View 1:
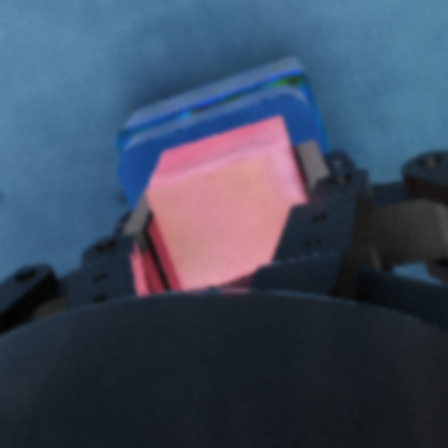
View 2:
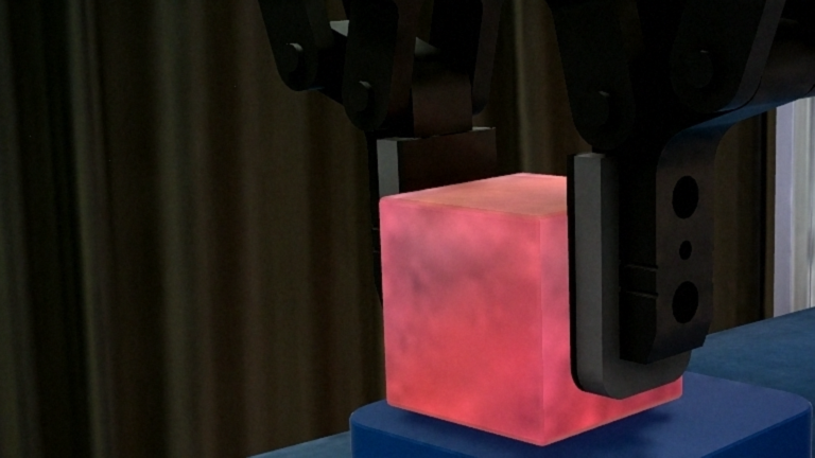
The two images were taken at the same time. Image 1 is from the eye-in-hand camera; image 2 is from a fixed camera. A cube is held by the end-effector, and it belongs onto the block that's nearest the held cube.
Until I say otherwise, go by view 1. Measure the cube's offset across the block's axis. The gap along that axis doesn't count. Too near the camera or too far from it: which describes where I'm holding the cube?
Too near the camera.
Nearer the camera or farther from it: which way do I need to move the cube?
Farther from it.
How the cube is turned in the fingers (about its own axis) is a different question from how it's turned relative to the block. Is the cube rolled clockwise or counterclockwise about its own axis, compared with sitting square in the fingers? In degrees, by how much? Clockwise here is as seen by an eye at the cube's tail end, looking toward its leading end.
Counterclockwise, 0.4 degrees
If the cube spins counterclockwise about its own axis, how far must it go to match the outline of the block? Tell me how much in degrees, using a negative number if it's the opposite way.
1.9
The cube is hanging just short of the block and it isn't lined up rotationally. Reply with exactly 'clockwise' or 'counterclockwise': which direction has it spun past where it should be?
clockwise
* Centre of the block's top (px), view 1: (239, 215)
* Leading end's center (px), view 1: (239, 189)
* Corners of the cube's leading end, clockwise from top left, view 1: (161, 150), (281, 114), (315, 226), (201, 259)
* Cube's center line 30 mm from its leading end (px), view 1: (239, 228)
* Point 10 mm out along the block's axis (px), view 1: (238, 227)
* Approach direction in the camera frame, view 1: [0.01, -0.15, 0.99]
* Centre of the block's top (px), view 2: (579, 408)
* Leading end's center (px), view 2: (534, 401)
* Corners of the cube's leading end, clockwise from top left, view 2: (384, 405), (526, 363), (684, 397), (542, 448)
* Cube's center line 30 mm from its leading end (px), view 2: (530, 224)
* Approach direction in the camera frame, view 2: [0.03, 0.98, 0.18]
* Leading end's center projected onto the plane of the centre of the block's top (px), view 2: (534, 416)
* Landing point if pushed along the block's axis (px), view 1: (240, 187)
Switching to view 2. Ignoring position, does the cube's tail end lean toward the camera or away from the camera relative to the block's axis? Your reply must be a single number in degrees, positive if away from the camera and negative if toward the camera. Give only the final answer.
0.6
